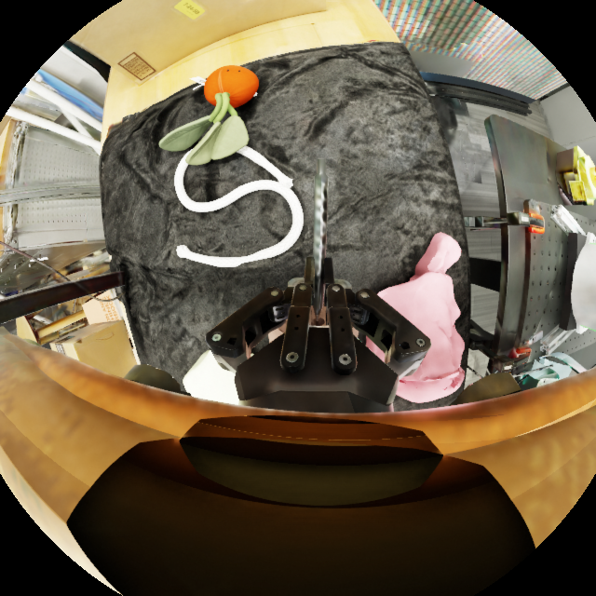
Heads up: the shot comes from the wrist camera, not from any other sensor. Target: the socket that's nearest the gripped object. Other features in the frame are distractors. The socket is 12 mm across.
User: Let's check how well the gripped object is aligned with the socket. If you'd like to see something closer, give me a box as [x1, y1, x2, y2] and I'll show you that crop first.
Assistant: [270, 270, 370, 370]
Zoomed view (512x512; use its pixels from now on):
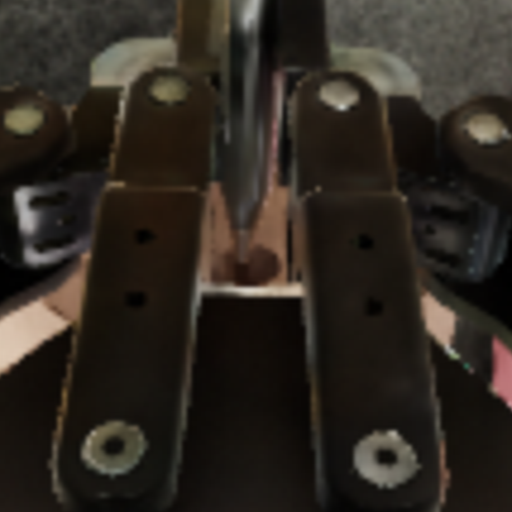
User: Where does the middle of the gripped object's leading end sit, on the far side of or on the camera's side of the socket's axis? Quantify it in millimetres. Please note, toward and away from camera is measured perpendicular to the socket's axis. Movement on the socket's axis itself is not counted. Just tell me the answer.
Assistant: Camera's side, 1.9 mm
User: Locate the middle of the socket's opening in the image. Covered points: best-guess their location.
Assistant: [249, 264]
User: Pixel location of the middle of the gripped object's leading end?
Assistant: [240, 259]
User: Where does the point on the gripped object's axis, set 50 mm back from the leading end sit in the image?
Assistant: [250, 28]
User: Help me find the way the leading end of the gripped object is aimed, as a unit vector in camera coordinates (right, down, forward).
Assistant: [0.01, 0.81, 0.59]
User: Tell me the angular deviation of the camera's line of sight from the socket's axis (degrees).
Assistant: 48.7°
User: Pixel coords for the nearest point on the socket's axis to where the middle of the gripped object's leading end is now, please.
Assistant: [249, 253]
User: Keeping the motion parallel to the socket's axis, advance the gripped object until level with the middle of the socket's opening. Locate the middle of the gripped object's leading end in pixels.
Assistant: [240, 271]
